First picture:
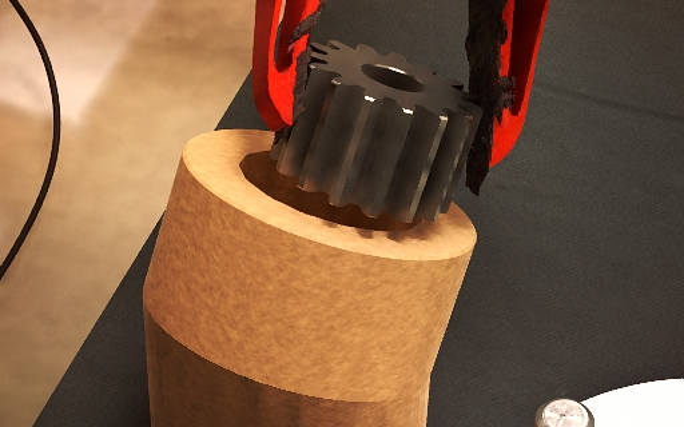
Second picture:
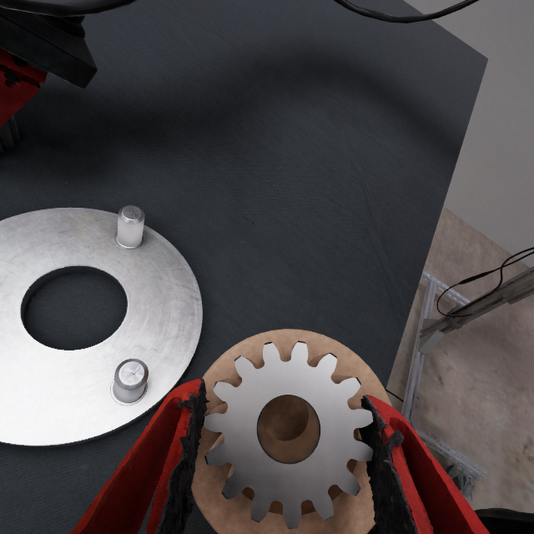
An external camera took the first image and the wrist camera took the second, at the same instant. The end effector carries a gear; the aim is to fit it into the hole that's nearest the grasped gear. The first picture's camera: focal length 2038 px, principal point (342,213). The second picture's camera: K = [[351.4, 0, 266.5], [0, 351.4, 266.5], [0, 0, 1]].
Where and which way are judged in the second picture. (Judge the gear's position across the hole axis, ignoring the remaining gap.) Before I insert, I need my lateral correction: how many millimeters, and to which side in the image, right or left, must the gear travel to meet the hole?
2.2 mm, right
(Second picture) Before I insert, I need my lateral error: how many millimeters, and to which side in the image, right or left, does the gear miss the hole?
2.2 mm, left
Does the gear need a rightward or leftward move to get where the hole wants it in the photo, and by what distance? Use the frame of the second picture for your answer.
Rightward, 2.2 mm
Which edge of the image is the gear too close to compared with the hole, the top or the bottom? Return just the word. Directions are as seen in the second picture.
top
